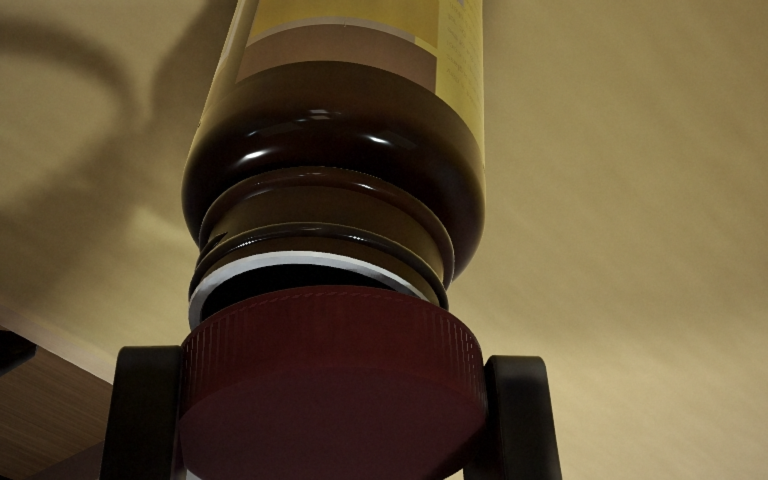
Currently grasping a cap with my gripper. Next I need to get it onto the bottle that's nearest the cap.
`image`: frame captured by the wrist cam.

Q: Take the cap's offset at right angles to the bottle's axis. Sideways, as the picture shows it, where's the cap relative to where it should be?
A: Too far right
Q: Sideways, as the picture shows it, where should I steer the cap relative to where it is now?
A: Further left
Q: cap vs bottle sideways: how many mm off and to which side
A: 2.7 mm, right
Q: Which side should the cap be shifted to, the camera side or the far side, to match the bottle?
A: The camera side, 1.7 mm.
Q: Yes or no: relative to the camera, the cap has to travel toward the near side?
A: Yes
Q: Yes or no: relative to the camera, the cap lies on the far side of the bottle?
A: Yes
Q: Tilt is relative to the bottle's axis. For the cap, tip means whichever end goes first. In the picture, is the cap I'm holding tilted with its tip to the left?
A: Yes
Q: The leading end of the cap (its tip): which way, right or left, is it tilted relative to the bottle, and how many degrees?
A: Left, 7.4°
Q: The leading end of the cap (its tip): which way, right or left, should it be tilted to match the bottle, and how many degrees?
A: Right, 7.4°
